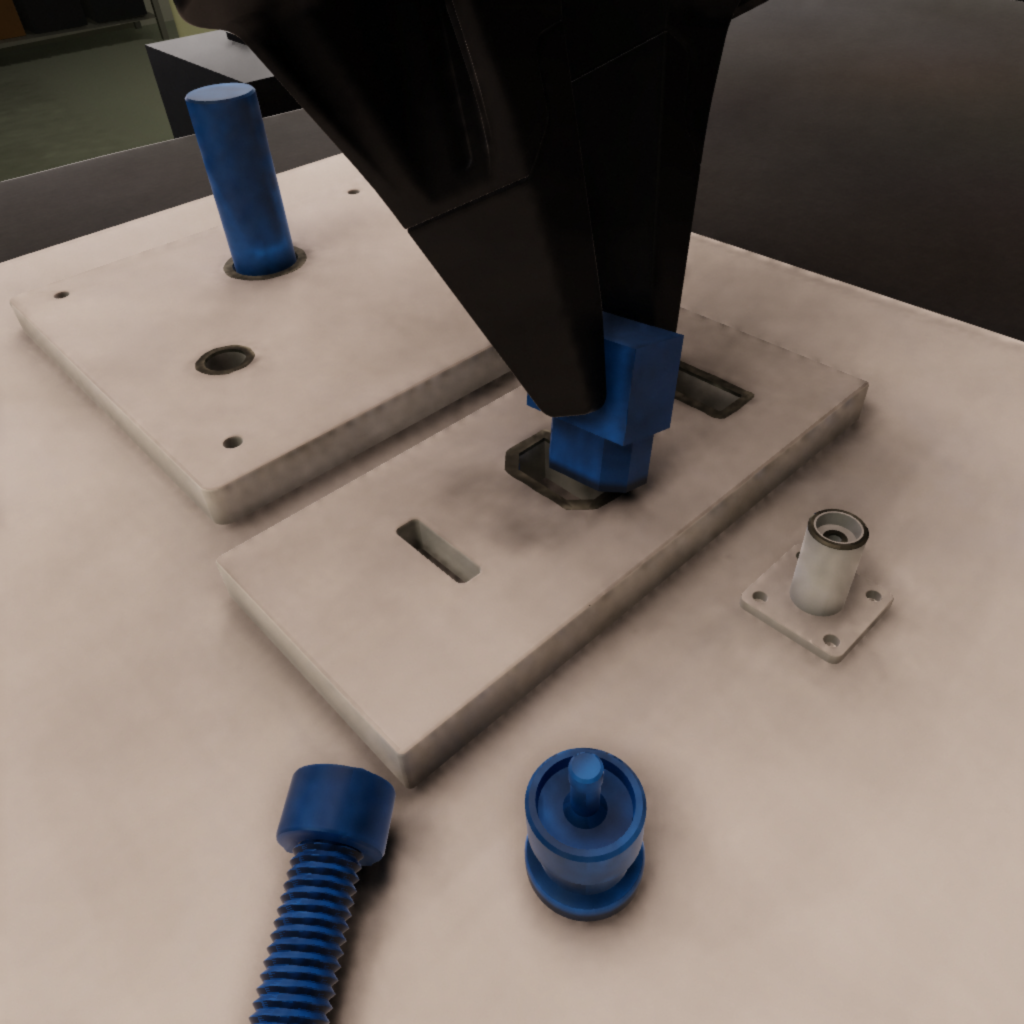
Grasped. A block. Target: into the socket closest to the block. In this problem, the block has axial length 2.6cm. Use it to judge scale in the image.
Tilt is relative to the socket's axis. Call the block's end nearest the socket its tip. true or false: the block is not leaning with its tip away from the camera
true

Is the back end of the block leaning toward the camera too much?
No

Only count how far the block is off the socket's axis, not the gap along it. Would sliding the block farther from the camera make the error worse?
No

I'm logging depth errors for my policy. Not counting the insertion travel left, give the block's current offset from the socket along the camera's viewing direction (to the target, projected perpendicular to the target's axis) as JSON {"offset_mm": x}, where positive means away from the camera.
{"offset_mm": -3}

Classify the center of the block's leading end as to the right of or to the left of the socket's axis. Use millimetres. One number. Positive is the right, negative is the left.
+5

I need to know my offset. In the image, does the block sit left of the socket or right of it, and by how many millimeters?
Right of it, 5 mm
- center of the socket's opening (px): [561, 471]
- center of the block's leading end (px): [590, 471]
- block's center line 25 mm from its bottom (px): [606, 328]
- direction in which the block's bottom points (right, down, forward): [-0.05, 0.87, 0.49]
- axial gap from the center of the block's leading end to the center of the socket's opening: 2 mm
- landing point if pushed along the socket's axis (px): [590, 482]
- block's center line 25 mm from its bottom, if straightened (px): [593, 343]
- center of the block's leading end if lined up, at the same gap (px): [561, 461]
